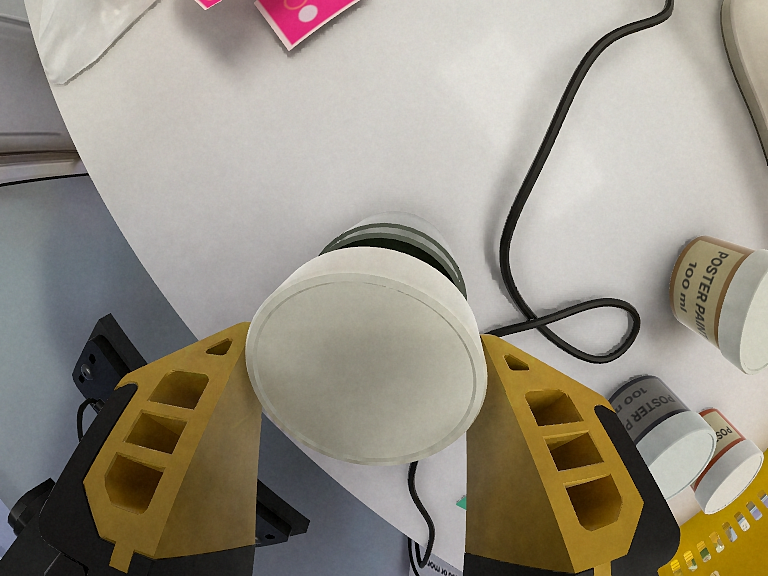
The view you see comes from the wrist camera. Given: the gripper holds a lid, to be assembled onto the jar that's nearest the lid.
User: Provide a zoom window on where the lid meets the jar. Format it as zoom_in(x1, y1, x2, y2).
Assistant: zoom_in(170, 100, 540, 470)
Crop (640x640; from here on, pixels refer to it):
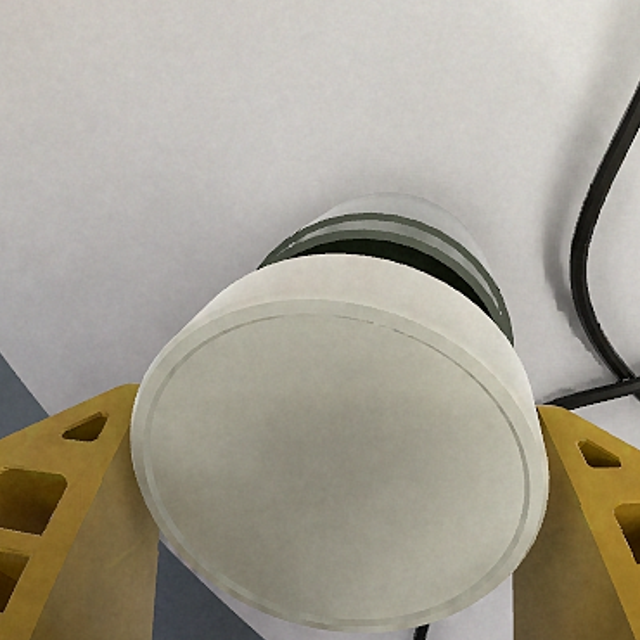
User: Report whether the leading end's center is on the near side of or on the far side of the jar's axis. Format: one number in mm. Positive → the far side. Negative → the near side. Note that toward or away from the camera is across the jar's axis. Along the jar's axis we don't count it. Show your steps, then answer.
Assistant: Leading end at (346, 435), jar at (363, 379)
Gap along the axis ≈ 12.4 mm
Pushed straight on, it lands at (356, 400)
Its miss has a component of 22.3 px to the far side
Scale that way ≈ 5.59 px/mm
Offset = 22.3 / 5.59 = 4.0 mm
=> 4.0
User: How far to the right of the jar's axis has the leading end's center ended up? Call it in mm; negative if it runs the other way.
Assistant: -0.1
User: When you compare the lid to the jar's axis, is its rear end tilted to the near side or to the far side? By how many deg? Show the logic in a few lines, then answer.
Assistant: If it were straight, the lid would be seen about 29° from end-on
It's seen about 34° from end-on
Its rear end leans 34 - 29 = 5° to the far side, so its leading end points to the near side
=> 5° to the far side
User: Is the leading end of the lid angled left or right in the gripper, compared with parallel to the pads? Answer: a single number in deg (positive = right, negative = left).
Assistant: 9
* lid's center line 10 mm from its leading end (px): (334, 477)
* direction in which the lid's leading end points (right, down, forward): [0.13, -0.38, 0.92]
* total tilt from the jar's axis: 5°
